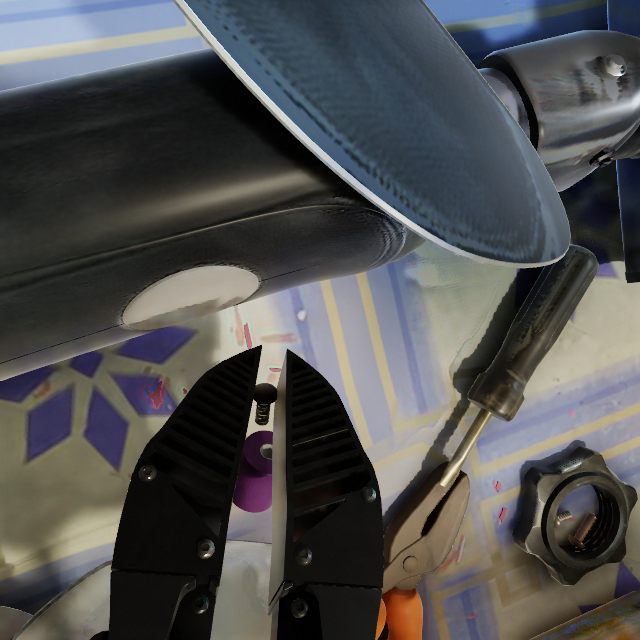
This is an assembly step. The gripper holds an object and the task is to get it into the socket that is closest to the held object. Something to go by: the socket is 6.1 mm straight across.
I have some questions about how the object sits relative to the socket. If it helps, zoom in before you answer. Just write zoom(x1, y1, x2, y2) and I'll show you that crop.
zoom(190, 370, 300, 480)
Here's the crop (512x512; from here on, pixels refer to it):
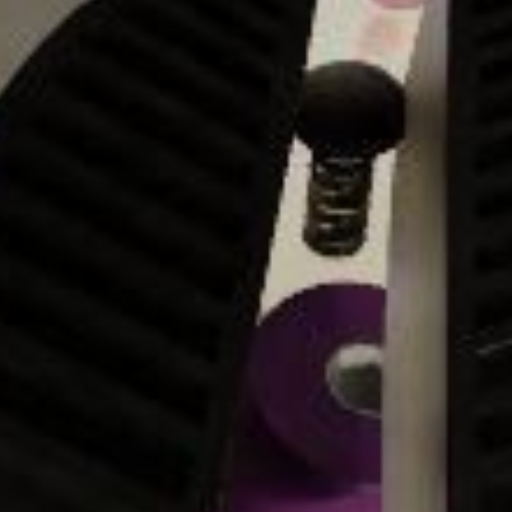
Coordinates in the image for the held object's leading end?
[332, 254]
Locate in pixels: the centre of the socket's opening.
[368, 379]
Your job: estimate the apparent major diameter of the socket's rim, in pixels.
80
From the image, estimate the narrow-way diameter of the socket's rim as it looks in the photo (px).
62
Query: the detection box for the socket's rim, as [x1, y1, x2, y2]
[330, 347, 407, 412]
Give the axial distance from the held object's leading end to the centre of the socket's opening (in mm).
15.8
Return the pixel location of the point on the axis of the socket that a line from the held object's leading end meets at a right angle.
[429, 243]
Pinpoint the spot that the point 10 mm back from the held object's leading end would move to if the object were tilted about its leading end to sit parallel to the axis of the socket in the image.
[371, 159]
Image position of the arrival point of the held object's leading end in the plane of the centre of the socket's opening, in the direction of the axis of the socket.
[274, 392]
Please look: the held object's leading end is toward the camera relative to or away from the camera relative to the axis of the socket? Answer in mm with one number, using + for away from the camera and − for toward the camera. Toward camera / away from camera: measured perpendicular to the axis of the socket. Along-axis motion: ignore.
-4.7
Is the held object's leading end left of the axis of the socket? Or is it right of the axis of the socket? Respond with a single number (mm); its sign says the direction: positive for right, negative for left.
-6.1
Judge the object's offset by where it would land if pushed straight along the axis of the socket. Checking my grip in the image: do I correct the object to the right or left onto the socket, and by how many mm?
Right, 6.1 mm
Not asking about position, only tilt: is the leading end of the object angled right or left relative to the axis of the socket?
right
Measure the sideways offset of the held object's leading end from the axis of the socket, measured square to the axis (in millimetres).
7.7
